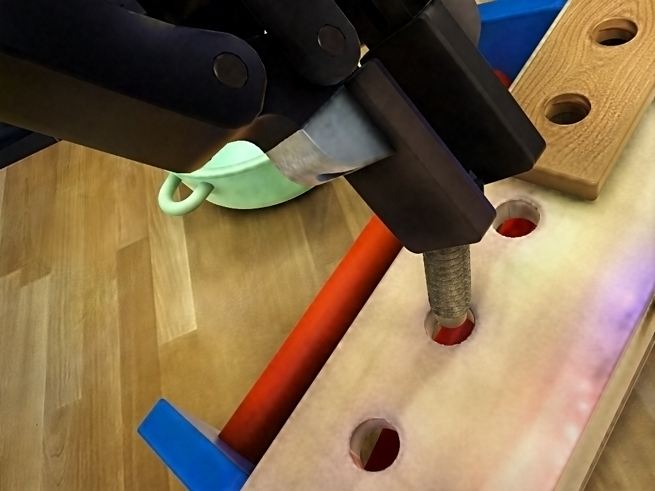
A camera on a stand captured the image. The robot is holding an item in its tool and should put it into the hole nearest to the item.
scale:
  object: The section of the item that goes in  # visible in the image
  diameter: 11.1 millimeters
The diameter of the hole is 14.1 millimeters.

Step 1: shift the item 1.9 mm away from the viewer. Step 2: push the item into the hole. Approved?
Not yet. Tilt the item's rear end 8 degrees to the left and 6 degrees toward the viewer, pivoting on its leading end. Then make that move, and slide it straight in.
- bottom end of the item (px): (451, 316)
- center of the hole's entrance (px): (449, 322)
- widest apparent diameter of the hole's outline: 49 px
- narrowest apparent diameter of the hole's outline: 44 px
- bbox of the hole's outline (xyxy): [425, 300, 474, 344]
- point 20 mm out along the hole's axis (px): (437, 290)
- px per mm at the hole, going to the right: 3.5
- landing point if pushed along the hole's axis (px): (454, 326)
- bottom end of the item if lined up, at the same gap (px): (445, 312)
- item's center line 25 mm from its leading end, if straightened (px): (435, 273)
